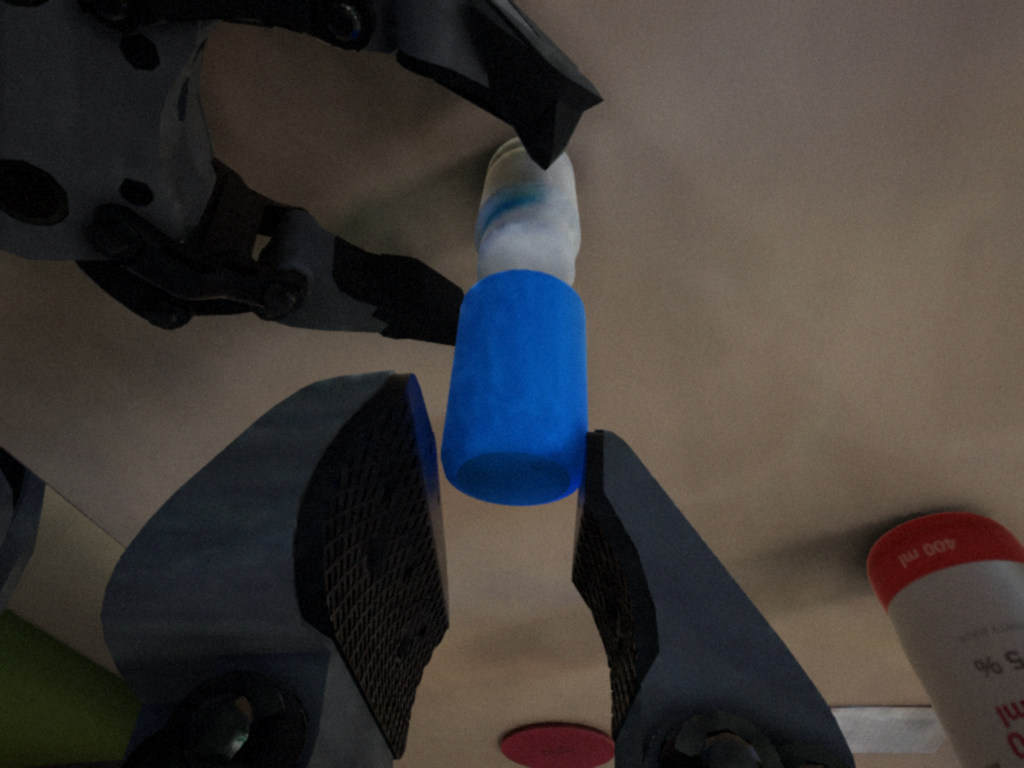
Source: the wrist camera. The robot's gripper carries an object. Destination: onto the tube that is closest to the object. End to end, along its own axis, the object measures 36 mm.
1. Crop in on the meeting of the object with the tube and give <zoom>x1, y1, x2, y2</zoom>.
<zoom>280, 110, 710, 540</zoom>
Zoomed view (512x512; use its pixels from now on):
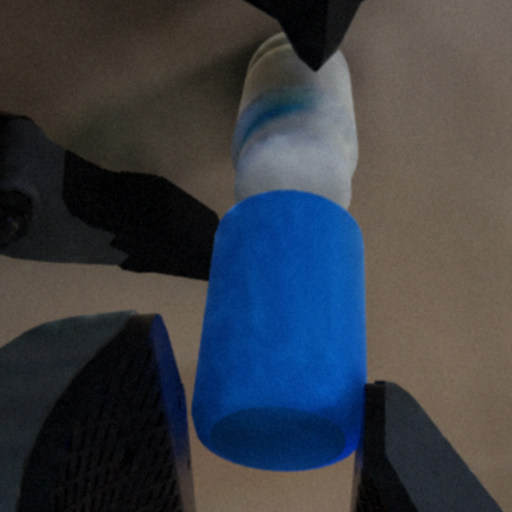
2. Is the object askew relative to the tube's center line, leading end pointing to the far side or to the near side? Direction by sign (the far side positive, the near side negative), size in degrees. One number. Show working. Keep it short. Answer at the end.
If it were straight, the object would be seen about 32° from end-on
It's seen about 46° from end-on
Its rear end leans 46 - 32 = 14° to the far side, so its leading end points to the near side
Answer: -14
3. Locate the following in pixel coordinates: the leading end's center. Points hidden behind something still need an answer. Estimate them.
x=289, y=245
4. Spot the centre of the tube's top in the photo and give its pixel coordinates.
x=292, y=195
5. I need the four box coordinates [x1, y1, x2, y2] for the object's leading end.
[214, 189, 364, 293]
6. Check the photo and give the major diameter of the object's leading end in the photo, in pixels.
149
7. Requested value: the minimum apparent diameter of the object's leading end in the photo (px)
104
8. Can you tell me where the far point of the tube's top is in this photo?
x=289, y=246
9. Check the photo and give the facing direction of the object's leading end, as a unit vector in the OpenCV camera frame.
[0.05, -0.80, 0.60]
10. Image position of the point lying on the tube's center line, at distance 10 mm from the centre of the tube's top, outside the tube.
x=290, y=223
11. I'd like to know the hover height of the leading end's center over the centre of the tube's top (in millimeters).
16.8
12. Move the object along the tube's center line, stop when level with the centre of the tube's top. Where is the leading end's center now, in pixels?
x=291, y=197
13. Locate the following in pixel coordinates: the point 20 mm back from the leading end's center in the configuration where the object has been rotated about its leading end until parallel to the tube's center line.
x=285, y=321
